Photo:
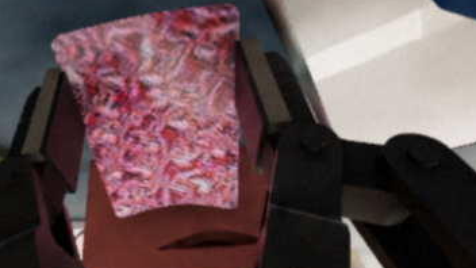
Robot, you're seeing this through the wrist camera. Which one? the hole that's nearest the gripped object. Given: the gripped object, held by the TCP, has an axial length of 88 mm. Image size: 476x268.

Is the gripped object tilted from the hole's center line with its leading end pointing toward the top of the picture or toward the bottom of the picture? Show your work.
Leading end at x=176, y=209
50 mm back along its center line: x=160, y=122
If it were straight, that would be at x=166, y=159
The difference has a component of 42.2 px toward the top of the picture
At about 2.43 px/mm, that's 42.2 / 2.43 = 17.4 mm
Its back end leans asin(17.4 / 50) = 20° that way, so its leading end points toward the bottom of the picture
Answer: Down
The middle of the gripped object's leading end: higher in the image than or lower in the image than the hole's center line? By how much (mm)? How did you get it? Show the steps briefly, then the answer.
Leading end at x=176, y=209, hole at x=212, y=238
Gap along the axis ≈ 27.2 mm
Pushed straight in, it lands at x=179, y=225
Its miss has a component of 14.0 px toward the top of the picture
Scale that way ≈ 1.89 px/mm
Offset = 14.0 / 1.89 = 7.4 mm
Answer: 7.4 mm higher
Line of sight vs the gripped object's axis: 39°
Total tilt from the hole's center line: 20°
